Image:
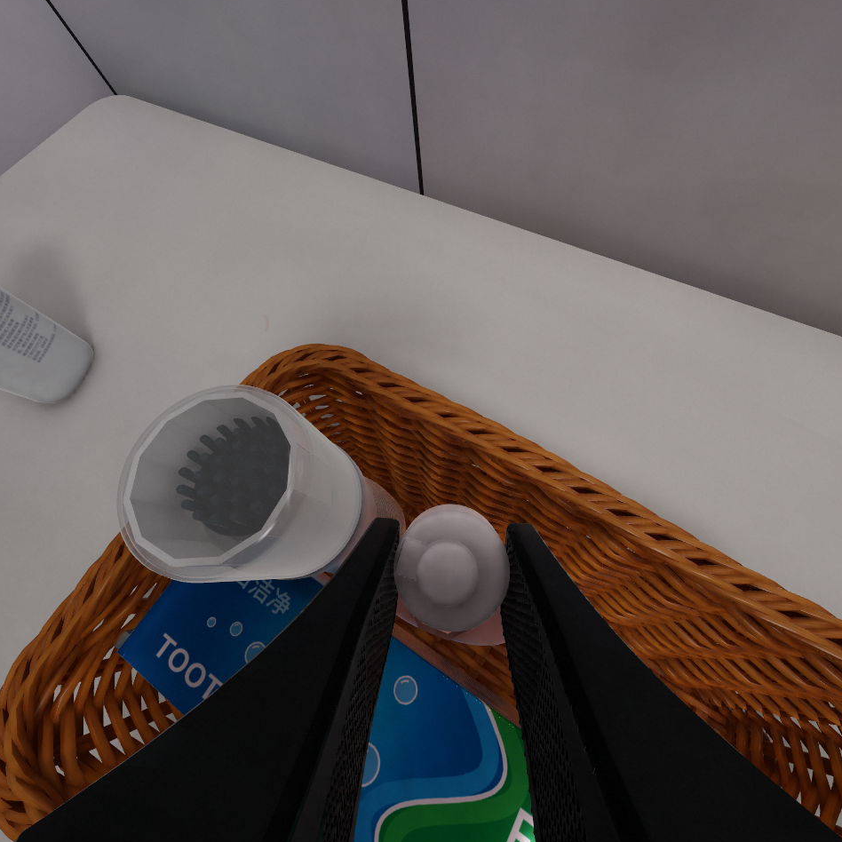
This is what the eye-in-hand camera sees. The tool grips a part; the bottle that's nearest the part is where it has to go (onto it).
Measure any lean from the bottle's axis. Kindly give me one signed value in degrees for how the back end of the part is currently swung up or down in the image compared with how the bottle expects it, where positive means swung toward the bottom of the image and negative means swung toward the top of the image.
+14°
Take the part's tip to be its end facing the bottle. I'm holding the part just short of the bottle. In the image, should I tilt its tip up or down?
Down
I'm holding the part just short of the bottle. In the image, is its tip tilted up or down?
Up
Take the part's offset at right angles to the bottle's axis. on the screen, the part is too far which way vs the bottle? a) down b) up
b
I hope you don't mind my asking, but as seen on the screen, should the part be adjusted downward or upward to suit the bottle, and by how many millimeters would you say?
Downward, 10 mm
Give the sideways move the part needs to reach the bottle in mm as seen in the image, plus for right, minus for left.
-2 mm
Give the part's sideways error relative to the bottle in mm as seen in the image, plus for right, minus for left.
+2 mm
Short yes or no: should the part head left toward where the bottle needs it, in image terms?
Yes
